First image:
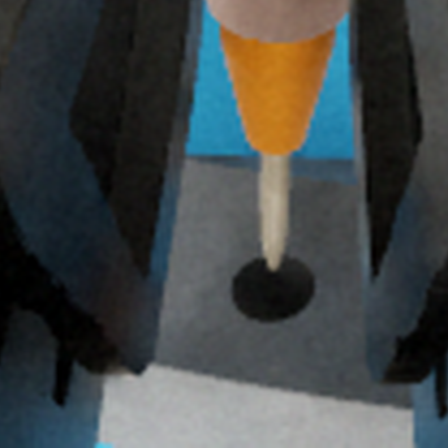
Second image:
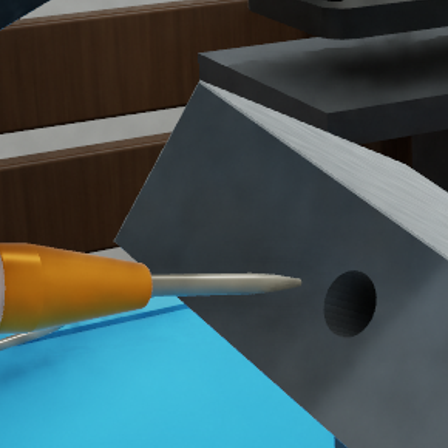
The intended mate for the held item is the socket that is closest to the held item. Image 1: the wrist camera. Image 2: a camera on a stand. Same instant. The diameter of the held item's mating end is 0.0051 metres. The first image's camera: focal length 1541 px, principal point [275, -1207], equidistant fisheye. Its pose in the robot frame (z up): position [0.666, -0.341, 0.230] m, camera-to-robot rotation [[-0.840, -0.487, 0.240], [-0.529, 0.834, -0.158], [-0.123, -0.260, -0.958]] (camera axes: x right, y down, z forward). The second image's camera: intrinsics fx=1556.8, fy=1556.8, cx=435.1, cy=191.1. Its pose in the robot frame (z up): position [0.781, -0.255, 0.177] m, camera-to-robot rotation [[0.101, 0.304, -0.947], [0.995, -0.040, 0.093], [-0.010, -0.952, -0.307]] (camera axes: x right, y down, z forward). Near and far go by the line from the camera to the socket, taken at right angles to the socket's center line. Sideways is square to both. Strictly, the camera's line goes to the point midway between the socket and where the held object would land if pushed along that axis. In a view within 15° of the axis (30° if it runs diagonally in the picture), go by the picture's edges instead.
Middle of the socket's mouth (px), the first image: [272, 288]
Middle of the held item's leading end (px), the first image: [273, 266]
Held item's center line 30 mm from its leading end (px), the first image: [277, 37]
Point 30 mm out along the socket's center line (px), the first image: [181, 149]
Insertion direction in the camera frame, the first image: [0.22, 0.96, 0.20]
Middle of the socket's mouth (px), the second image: [349, 303]
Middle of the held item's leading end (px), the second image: [299, 282]
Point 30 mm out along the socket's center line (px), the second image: [145, 246]
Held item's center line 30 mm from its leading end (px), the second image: [26, 288]
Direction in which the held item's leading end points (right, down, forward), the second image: [0.79, 0.02, 0.61]
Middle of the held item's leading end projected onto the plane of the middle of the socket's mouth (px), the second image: [340, 294]
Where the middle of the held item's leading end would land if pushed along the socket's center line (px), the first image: [291, 293]
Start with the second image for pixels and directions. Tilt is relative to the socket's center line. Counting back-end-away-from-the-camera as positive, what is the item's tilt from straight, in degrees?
13.5 degrees
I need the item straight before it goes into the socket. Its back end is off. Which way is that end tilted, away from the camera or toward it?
Away from the camera.
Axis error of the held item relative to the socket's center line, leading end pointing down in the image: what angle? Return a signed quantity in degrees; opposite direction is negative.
-14.4
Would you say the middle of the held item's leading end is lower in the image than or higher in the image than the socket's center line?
Higher
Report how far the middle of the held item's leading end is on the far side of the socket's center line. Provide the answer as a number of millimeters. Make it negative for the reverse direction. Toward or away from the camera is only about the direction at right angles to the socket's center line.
+1.6
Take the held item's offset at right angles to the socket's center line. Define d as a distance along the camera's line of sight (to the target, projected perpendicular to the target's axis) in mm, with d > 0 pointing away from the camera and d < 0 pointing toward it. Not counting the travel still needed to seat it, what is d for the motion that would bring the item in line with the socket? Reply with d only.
-1.6
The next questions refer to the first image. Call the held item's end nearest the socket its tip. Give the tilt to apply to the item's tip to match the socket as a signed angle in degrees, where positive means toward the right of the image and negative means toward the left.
+18.3°
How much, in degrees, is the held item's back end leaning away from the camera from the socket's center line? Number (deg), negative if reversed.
+7.3
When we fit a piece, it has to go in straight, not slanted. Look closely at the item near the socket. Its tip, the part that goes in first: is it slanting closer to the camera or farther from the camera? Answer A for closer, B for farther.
A
